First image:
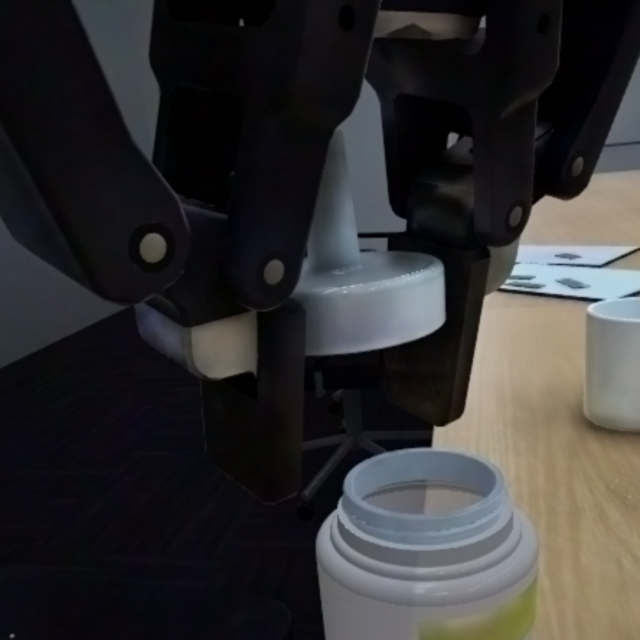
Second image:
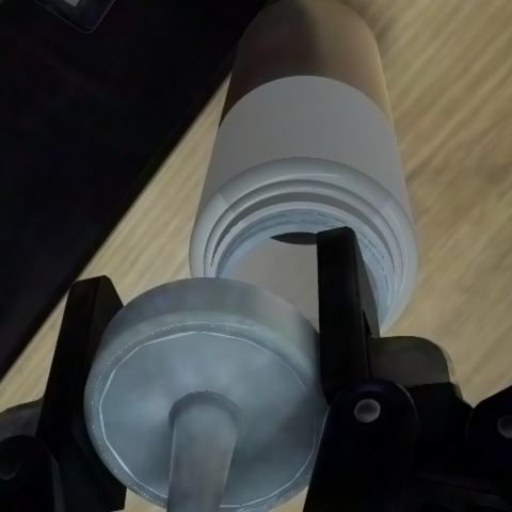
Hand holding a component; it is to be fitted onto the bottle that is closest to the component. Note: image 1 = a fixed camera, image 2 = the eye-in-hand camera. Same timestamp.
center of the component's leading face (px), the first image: (339, 325)
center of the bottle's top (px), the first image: (422, 478)
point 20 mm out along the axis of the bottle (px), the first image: (419, 389)
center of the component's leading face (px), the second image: (213, 380)
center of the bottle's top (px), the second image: (301, 299)
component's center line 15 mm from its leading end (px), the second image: (203, 442)
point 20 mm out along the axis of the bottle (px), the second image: (299, 360)
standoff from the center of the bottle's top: 34.4 mm
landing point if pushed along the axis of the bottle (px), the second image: (230, 273)
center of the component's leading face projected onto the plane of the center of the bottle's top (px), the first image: (352, 485)
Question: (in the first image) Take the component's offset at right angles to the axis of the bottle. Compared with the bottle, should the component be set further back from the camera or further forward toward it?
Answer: Further back
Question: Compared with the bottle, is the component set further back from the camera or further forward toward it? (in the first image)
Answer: Further forward
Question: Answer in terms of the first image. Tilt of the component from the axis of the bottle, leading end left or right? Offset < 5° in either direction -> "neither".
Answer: neither
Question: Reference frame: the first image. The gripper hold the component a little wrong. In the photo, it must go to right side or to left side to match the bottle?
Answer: Right side
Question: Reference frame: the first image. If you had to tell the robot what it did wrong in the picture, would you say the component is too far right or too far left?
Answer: I'd say it's too far left.
